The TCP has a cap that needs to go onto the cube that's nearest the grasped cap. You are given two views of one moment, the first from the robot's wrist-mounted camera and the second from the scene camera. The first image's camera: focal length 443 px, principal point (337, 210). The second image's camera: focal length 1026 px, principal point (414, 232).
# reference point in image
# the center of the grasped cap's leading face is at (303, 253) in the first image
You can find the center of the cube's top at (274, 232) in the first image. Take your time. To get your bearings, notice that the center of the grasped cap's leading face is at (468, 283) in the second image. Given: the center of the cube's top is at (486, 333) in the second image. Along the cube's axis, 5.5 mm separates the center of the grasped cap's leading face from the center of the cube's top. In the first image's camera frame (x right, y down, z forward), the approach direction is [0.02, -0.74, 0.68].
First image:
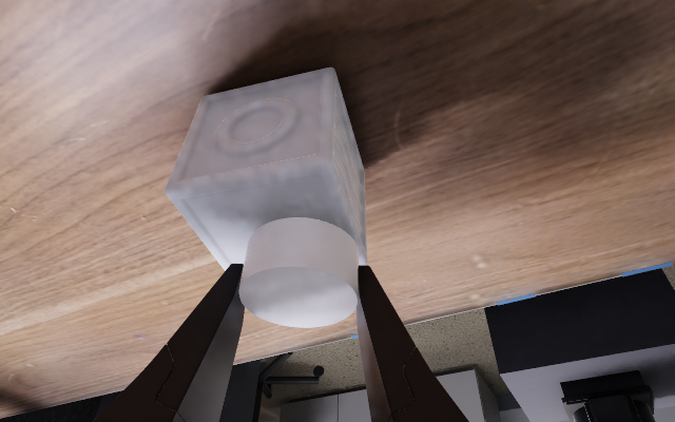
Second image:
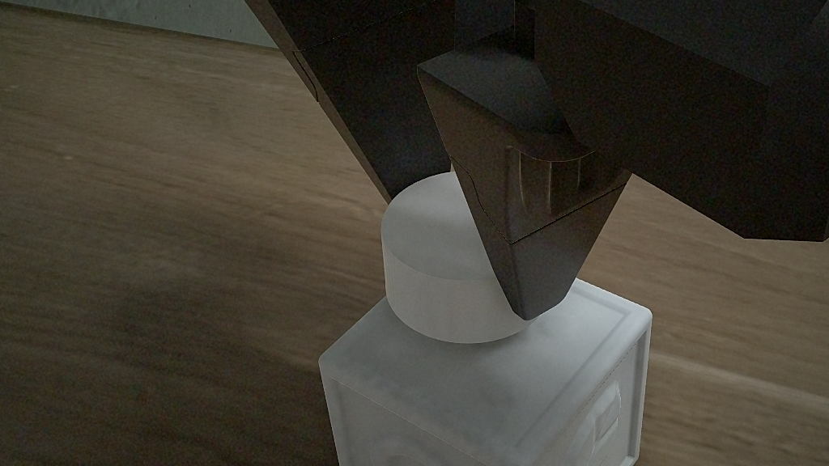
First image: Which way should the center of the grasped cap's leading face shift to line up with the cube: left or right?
left
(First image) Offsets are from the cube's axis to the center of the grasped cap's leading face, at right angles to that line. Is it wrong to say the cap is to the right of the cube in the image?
No
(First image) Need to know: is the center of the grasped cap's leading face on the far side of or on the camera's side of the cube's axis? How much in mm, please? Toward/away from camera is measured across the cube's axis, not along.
far side, 2.2 mm
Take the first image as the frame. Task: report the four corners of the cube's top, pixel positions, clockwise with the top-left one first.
(160, 190), (330, 158), (368, 267), (233, 285)
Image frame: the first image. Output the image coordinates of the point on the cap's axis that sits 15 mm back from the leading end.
(299, 292)
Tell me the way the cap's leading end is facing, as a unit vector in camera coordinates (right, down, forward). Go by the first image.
[0.04, -0.75, 0.66]
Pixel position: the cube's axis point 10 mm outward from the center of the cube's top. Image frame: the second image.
(484, 300)
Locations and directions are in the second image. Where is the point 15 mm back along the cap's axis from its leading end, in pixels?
(467, 231)
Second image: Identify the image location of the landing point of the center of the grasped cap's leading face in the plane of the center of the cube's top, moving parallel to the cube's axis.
(470, 301)
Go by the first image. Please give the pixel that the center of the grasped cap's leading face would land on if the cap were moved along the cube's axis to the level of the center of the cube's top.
(304, 240)
